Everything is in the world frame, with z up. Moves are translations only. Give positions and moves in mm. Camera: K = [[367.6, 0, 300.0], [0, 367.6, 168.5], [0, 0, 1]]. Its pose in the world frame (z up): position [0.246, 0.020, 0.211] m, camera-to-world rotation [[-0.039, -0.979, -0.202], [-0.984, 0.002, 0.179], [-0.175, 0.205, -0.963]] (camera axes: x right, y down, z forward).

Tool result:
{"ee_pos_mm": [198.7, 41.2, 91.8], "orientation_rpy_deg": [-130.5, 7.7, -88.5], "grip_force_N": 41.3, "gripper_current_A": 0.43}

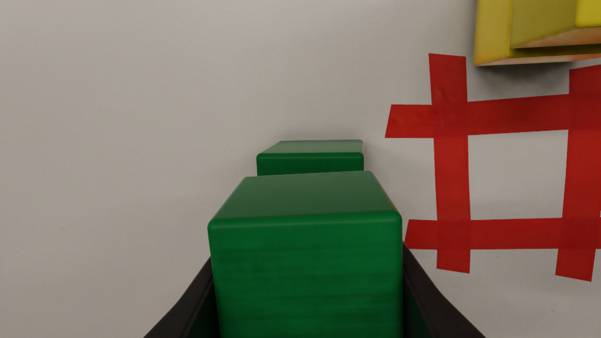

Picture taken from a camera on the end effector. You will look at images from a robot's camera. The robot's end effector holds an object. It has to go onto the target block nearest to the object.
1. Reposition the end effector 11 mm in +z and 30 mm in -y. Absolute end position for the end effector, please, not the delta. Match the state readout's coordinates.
[198.7, 11.2, 102.8]
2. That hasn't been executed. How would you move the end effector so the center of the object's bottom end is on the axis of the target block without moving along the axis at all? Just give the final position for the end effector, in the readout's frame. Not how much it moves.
[201.3, 45.7, 91.8]
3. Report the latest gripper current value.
0.43 A
